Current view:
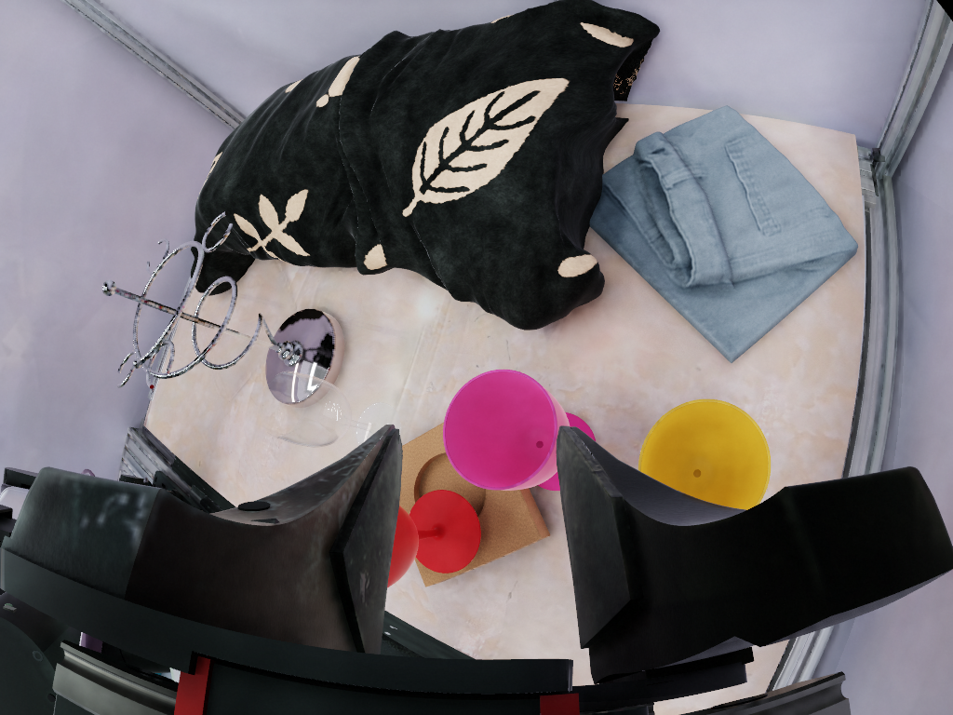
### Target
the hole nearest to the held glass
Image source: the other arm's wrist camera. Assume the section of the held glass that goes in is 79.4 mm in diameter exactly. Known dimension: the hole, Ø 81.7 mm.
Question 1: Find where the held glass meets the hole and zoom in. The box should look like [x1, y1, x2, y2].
[300, 420, 540, 660]
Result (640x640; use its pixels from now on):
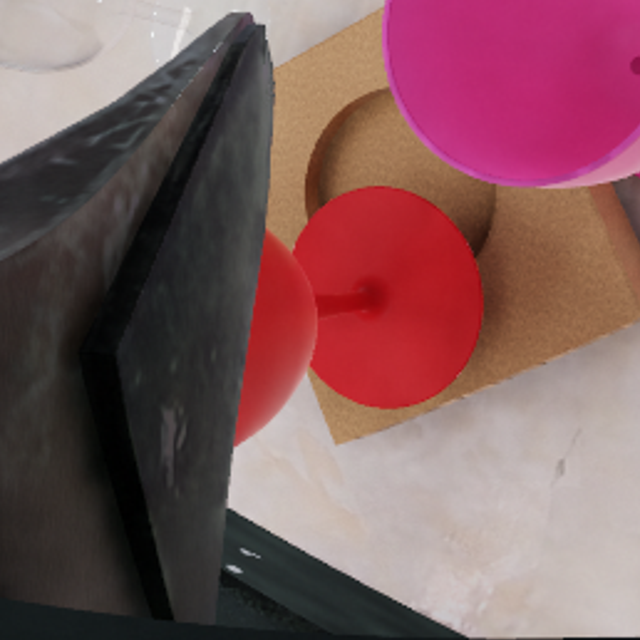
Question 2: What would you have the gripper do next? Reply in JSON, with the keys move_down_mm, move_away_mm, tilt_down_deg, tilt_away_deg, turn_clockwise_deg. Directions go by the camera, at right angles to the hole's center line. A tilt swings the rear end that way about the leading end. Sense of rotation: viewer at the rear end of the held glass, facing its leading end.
{"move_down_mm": -38.6, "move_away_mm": 9.1, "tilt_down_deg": -1, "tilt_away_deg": -2, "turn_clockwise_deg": 0}
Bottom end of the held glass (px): [381, 297]
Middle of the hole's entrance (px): [396, 192]
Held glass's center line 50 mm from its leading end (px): [300, 308]
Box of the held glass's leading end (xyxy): [287, 186, 484, 408]
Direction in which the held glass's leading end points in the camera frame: [0.44, 0.25, 0.86]
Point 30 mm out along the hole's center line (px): [357, 190]
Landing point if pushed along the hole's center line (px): [422, 293]
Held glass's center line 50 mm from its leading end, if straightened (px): [306, 305]
